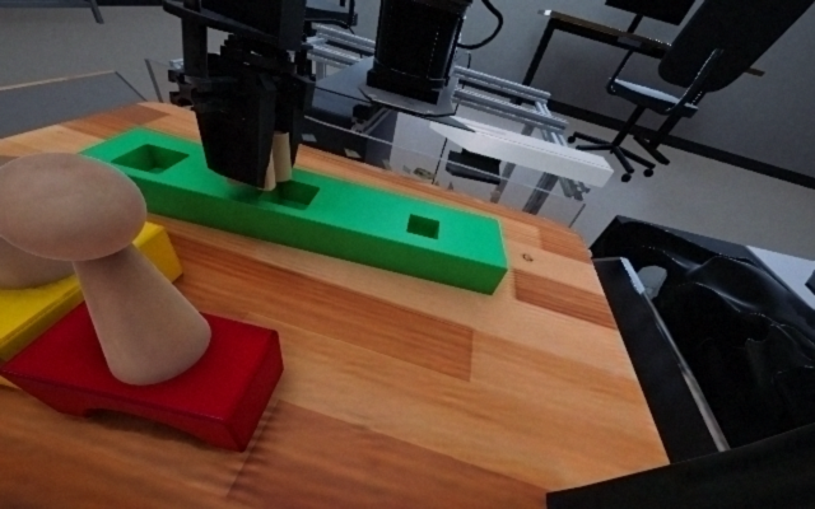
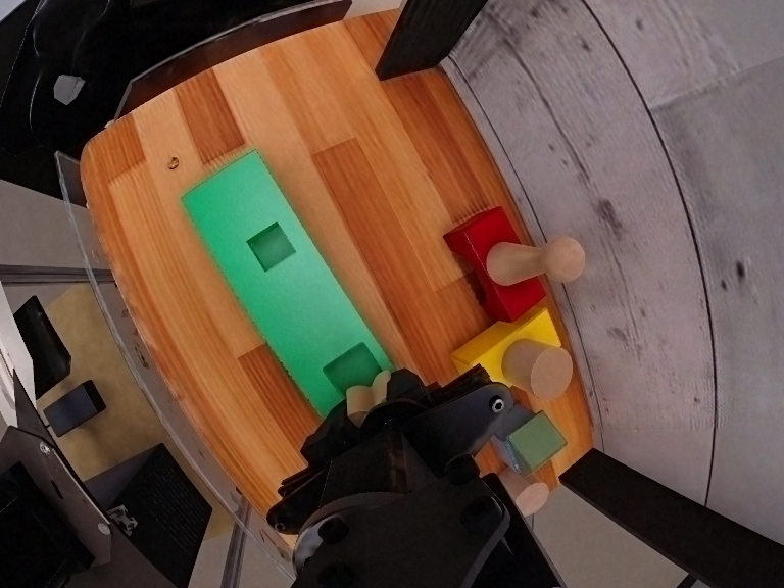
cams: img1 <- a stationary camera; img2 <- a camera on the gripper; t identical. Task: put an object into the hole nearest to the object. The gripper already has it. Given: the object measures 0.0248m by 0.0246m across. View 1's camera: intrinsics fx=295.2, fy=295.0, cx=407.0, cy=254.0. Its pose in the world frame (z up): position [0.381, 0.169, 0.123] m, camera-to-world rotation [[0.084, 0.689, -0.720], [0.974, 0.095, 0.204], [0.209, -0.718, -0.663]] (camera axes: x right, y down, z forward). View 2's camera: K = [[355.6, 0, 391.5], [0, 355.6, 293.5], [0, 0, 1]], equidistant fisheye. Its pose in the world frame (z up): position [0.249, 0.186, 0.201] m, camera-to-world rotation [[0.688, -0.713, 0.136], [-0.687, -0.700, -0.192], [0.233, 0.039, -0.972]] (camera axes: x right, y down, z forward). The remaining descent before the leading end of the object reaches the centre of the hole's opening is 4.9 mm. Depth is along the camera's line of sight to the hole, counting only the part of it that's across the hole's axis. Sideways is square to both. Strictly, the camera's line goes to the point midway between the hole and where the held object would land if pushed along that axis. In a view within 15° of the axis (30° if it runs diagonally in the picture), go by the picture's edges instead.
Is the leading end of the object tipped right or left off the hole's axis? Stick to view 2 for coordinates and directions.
right
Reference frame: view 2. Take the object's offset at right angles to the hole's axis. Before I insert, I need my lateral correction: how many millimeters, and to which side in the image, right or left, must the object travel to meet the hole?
3.9 mm, left
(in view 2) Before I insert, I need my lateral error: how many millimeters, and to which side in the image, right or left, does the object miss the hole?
3.9 mm, right
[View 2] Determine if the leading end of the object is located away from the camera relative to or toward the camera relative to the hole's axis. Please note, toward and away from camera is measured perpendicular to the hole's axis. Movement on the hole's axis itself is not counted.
away
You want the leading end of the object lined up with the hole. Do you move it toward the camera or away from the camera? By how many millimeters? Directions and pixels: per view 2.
toward, 14.9 mm
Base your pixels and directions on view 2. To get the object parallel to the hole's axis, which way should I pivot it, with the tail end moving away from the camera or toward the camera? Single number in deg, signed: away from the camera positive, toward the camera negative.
-6.8
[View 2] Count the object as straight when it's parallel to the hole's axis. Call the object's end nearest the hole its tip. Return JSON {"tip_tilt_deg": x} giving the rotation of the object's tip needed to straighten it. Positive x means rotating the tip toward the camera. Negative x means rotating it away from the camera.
{"tip_tilt_deg": -6.8}
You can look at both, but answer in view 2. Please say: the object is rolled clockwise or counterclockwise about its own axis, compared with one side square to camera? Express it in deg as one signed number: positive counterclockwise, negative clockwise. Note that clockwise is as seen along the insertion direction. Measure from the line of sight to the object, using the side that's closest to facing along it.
+17.9
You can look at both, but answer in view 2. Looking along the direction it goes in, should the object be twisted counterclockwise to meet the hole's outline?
Yes.
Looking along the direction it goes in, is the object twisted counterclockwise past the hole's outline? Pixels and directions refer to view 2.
No.
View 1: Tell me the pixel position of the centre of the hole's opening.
[290, 193]
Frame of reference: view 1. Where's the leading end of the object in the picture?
[260, 180]
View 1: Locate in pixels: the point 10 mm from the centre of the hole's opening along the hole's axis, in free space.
[289, 177]
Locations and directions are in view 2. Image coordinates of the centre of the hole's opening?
[355, 374]
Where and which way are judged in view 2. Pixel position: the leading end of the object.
[377, 397]
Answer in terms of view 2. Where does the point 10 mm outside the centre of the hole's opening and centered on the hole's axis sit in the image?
[358, 380]
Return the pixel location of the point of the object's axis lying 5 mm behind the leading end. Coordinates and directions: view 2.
[378, 402]
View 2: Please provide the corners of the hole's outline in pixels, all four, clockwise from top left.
[320, 368], [362, 340], [389, 380], [349, 407]
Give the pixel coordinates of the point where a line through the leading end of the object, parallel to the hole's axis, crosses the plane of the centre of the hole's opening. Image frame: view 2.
[375, 394]
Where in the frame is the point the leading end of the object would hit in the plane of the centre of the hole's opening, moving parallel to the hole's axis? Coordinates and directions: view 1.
[262, 188]
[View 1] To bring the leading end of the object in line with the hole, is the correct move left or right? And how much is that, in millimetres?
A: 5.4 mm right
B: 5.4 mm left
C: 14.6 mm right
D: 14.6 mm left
C
